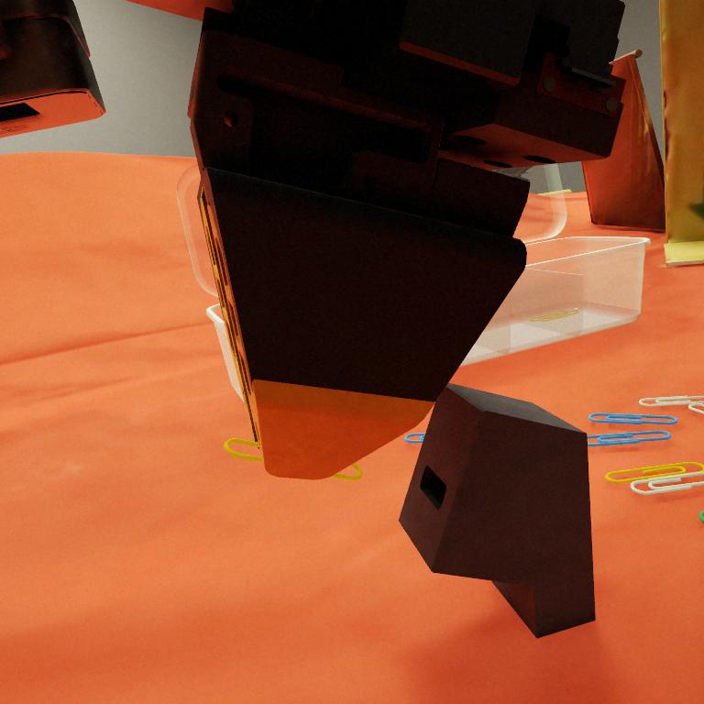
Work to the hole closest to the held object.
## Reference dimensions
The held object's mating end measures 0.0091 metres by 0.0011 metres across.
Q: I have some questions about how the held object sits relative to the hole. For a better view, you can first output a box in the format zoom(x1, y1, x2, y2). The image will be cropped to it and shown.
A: zoom(320, 410, 500, 590)
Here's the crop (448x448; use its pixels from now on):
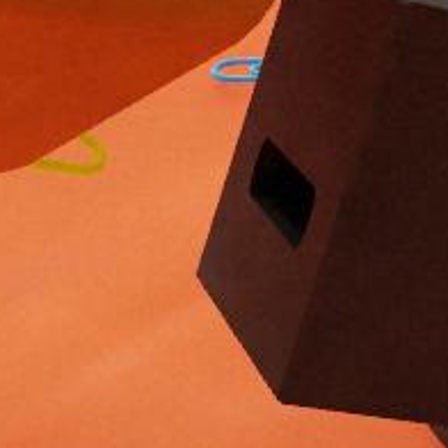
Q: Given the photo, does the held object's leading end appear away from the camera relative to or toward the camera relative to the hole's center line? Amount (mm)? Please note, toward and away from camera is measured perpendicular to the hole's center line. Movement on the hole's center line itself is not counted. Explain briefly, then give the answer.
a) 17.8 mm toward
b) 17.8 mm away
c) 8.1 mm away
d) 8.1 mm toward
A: Leading end at [105, 154], hole at [280, 191]
Gap along the axis ≈ 15.7 mm
Pushed straight in, it lands at [247, 179]
Its miss has a component of 35.2 px away from the camera
Scale that way ≈ 4.33 px/mm
Offset = 35.2 / 4.33 = 8.1 mm
So: c
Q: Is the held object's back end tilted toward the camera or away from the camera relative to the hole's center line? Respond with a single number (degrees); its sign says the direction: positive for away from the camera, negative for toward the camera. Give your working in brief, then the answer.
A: If it were straight, the held object would be seen about 70° from end-on
It's seen about 67° from end-on
Its back end leans 70 - 67 = 3° toward the camera, so its leading end points away from the camera
So: -3
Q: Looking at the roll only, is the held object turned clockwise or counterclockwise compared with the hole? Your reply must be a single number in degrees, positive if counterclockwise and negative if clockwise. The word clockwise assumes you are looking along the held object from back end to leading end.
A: -10
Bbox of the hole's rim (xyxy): [246, 133, 318, 254]
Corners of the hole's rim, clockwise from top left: [264, 133], [318, 192], [298, 254], [246, 190]
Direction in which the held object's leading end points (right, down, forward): [0.91, 0.22, 0.34]
